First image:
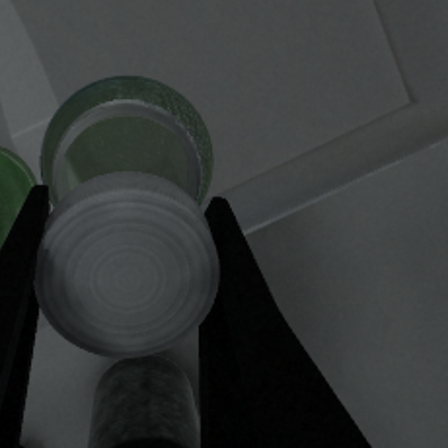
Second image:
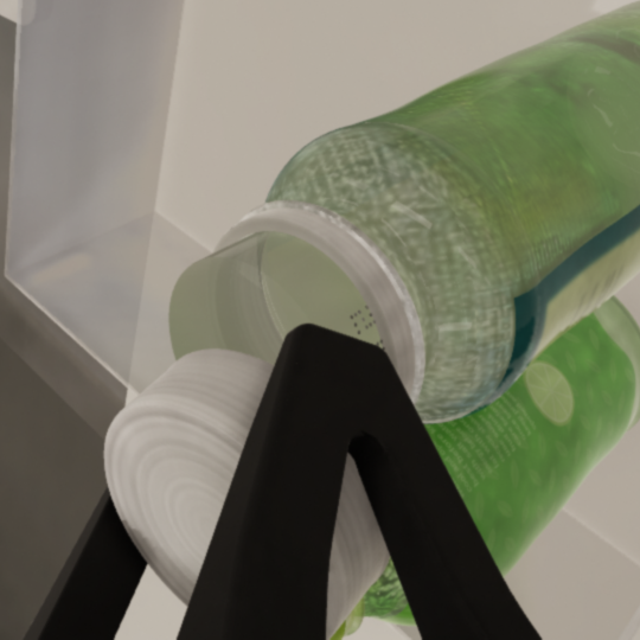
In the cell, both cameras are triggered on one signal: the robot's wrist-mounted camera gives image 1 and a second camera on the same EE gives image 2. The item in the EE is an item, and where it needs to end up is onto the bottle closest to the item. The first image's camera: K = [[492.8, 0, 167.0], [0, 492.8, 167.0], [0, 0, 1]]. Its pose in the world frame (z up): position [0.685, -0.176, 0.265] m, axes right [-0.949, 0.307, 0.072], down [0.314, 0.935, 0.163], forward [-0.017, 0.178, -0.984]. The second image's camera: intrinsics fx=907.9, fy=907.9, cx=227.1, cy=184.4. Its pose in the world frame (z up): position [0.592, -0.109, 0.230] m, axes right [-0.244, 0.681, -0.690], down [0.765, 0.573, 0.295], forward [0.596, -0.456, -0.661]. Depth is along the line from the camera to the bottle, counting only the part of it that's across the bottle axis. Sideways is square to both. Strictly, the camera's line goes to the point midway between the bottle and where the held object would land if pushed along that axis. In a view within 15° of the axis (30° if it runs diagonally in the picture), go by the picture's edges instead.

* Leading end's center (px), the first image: (127, 253)
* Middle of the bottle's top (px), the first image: (127, 186)
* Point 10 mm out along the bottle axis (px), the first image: (127, 195)
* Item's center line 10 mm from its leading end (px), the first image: (128, 274)
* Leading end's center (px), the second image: (265, 473)
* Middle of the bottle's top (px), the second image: (246, 364)
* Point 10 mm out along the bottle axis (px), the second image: (199, 393)
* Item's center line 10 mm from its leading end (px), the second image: (222, 518)
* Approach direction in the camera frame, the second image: [0.69, -0.29, 0.66]
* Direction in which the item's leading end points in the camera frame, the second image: [0.61, -0.38, 0.70]
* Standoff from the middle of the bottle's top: 8.1 mm
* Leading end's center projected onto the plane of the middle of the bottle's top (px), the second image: (302, 445)
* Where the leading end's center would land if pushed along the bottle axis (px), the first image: (127, 242)

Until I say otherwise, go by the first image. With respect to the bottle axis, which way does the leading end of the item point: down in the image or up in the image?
Up

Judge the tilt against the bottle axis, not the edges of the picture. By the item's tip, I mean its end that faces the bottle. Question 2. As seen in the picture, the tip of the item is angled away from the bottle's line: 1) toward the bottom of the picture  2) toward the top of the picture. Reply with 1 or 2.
2

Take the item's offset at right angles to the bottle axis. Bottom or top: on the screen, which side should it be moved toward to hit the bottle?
top

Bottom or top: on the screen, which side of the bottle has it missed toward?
bottom

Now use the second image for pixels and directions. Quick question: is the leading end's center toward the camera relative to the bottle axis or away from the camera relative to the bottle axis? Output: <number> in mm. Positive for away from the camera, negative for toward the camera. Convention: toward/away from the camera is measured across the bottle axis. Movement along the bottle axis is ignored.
-0.4
